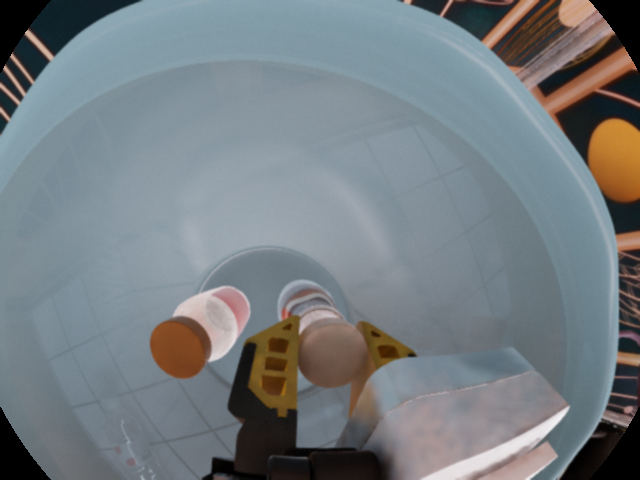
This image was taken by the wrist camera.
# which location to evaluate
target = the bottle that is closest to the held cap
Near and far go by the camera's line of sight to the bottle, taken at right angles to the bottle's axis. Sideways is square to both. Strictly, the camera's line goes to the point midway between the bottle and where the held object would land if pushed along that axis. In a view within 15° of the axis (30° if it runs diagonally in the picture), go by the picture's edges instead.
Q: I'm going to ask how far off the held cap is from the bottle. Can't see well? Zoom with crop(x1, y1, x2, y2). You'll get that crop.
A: crop(270, 270, 400, 400)
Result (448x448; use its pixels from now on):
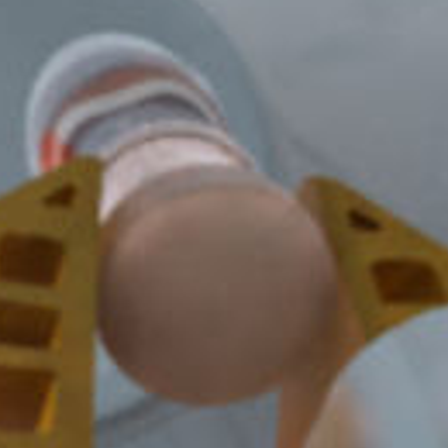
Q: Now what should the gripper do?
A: It's lined up and straight, so slide it straight on.
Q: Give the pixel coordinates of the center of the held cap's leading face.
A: (204, 273)
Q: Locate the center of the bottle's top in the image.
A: (185, 242)
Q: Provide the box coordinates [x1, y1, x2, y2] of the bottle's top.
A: [90, 151, 278, 328]
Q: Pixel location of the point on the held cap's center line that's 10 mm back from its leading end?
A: (215, 295)
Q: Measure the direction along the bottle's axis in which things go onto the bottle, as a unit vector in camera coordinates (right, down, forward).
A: [-0.15, 0.10, 0.98]
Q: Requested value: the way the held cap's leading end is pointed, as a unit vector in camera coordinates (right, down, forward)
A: [-0.13, 0.09, 0.99]
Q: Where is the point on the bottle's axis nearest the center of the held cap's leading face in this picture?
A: (204, 274)
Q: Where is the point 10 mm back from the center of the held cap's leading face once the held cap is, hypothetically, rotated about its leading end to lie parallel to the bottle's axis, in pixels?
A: (217, 294)
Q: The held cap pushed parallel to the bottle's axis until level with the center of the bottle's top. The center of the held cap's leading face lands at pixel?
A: (185, 241)
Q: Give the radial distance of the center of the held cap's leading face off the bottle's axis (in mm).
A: 0
